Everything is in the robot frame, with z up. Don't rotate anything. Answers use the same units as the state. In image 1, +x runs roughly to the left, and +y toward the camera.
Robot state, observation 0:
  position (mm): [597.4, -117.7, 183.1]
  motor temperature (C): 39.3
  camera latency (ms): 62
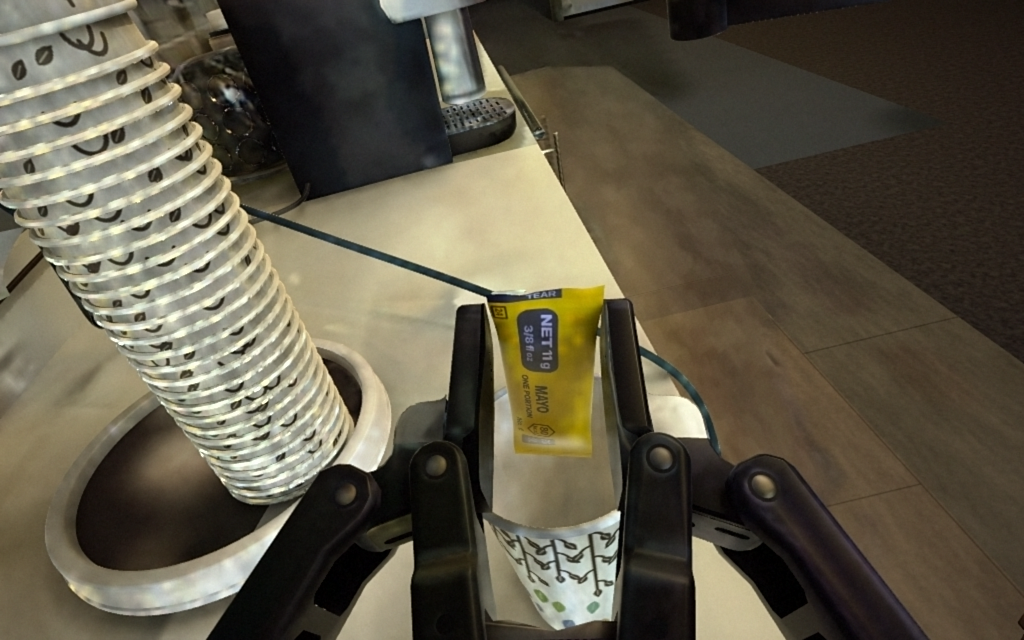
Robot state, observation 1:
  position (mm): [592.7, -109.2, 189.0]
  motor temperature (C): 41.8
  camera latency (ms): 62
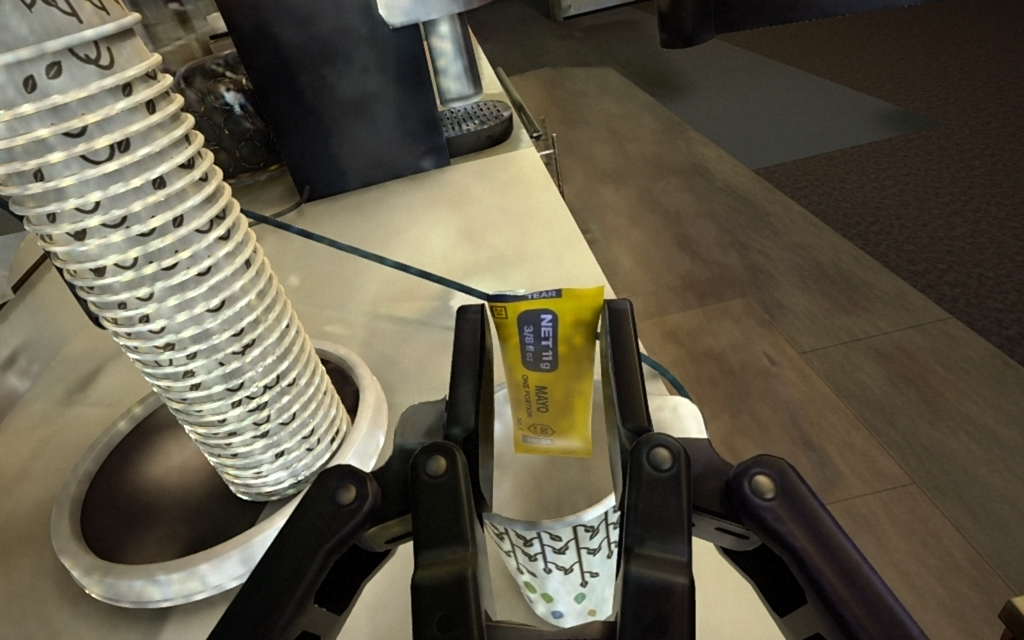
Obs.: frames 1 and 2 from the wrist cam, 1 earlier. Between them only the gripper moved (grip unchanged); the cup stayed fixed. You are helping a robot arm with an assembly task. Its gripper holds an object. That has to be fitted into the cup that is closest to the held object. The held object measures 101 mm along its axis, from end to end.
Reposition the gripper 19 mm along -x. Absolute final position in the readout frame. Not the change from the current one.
[573.7, -109.2, 189.0]

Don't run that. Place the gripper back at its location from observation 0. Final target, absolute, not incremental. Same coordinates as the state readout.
[597.4, -117.7, 183.1]
